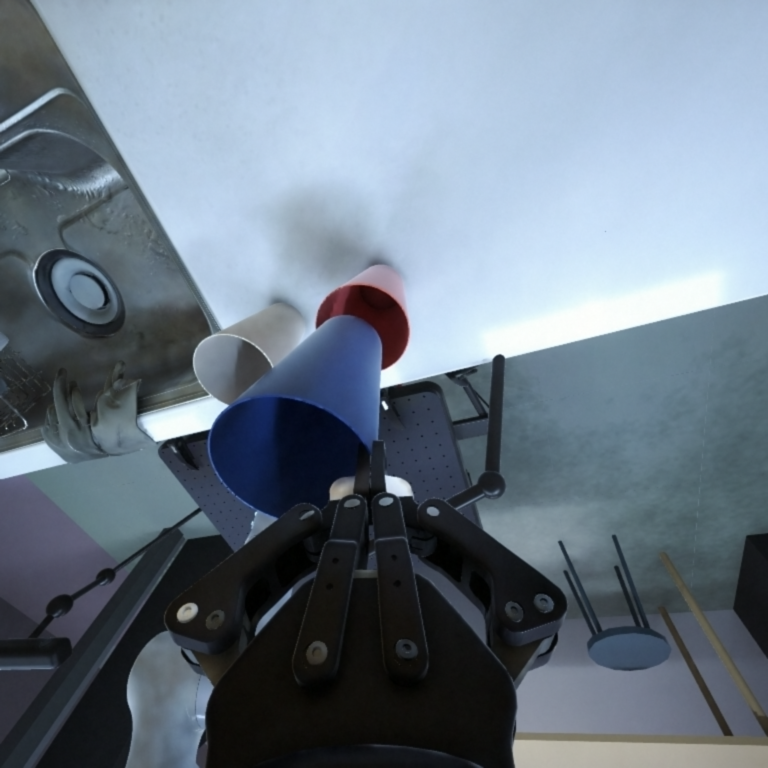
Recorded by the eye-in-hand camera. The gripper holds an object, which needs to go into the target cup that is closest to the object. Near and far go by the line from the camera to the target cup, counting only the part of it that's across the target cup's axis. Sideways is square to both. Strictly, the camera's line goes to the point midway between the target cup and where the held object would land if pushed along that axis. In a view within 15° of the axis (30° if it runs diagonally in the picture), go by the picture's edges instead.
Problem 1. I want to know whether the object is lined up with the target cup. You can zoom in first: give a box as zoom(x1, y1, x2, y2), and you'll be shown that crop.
zoom(170, 170, 490, 490)
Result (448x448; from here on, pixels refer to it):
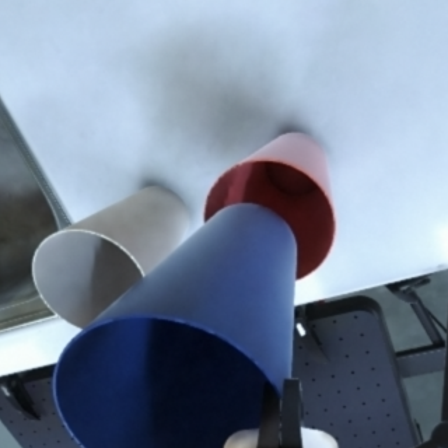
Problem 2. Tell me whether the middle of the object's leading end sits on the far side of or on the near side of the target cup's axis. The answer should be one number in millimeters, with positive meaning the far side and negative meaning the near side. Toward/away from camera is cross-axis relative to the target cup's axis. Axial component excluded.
+6.9
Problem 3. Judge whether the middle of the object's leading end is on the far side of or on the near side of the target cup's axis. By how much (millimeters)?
Far side, 6.9 mm
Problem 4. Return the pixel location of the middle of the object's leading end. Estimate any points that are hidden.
(250, 246)
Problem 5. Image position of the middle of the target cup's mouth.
(269, 225)
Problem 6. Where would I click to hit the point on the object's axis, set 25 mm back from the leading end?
(242, 264)
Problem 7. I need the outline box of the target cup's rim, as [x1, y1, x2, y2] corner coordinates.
[205, 160, 334, 283]
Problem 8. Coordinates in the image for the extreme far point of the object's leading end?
(234, 282)
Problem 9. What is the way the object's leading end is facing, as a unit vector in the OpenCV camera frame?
[0.12, -0.51, 0.85]
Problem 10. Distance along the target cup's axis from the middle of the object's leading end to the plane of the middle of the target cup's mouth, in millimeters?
26.1 mm
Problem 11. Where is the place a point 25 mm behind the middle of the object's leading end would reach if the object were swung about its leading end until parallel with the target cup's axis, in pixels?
(242, 263)
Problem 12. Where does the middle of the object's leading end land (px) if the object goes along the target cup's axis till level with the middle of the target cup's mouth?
(258, 231)
